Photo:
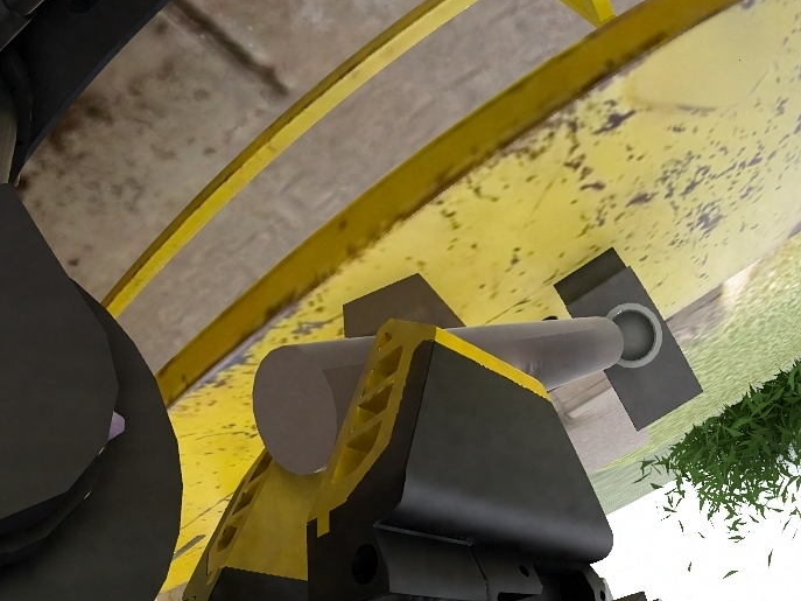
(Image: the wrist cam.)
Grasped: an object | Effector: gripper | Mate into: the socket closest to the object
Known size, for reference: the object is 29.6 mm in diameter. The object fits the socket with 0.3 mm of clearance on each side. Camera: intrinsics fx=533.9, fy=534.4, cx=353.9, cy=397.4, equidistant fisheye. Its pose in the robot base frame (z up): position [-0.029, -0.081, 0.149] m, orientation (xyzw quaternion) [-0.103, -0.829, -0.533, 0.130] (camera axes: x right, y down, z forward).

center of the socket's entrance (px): x=631, y=335
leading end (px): x=599, y=342
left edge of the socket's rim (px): x=606, y=334
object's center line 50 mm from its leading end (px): x=569, y=349
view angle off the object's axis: 18°
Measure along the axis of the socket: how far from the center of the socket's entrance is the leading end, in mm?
Hard to tell when looking along the axis: roughly 1 to 34 mm. A side view would help.
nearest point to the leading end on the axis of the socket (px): x=632, y=335
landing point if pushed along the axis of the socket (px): x=599, y=342
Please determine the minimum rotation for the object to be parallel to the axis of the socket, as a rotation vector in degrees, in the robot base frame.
[-2, -7, -15]
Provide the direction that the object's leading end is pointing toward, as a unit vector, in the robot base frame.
[-0.77, 0.61, -0.19]
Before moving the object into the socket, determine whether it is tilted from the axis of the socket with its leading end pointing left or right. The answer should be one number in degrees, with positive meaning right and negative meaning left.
17
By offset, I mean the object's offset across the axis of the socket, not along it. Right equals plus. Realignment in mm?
19.2 mm
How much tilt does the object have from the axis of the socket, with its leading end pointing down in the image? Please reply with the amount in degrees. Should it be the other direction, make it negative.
-4
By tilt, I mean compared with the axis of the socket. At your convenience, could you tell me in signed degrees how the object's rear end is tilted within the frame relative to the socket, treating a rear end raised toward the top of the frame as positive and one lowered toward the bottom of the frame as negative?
-4°
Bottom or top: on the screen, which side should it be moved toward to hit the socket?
top
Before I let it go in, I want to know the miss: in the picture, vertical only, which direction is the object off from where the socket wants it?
Down
